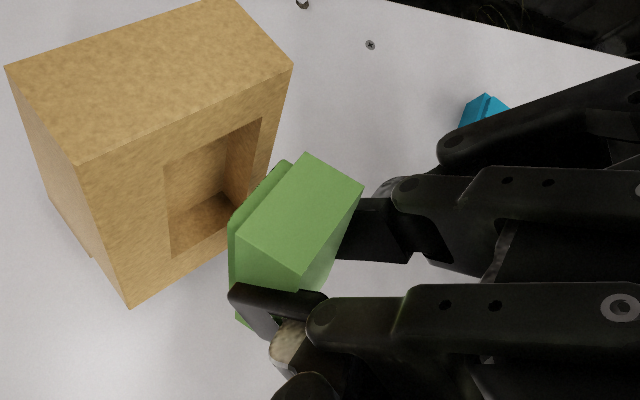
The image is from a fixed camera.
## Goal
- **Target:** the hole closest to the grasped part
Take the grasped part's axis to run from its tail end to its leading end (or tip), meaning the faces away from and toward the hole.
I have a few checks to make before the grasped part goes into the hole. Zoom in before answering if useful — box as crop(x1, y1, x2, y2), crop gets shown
crop(70, 60, 410, 400)
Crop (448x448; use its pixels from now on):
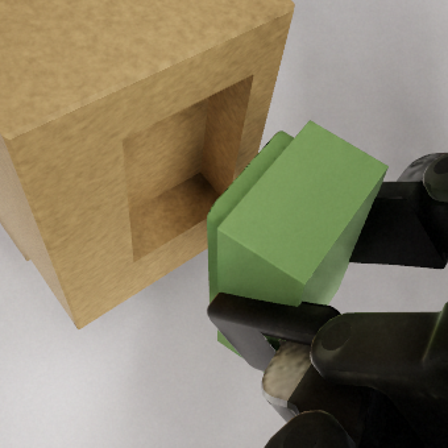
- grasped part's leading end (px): (241, 233)
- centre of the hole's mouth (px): (186, 180)
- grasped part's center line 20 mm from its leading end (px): (311, 278)
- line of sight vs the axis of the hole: 67 degrees
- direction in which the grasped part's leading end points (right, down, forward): [-0.84, -0.51, 0.17]
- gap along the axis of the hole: 21.4 mm
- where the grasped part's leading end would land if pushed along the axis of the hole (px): (190, 168)
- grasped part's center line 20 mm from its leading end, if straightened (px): (293, 298)
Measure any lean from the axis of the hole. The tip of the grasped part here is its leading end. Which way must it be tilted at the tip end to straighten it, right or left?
right
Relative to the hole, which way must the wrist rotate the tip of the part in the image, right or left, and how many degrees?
Right, 18 degrees
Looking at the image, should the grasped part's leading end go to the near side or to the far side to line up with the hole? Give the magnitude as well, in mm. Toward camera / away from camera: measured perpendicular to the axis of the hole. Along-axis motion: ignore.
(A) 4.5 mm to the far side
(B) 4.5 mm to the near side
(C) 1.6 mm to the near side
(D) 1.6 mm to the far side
A
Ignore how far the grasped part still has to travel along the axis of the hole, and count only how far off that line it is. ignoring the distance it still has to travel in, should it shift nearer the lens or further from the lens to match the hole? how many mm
further from the lens, 4.5 mm
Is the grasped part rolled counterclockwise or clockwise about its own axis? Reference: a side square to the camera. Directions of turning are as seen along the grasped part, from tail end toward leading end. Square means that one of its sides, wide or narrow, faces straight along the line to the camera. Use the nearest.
clockwise
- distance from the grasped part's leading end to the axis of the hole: 5.1 mm
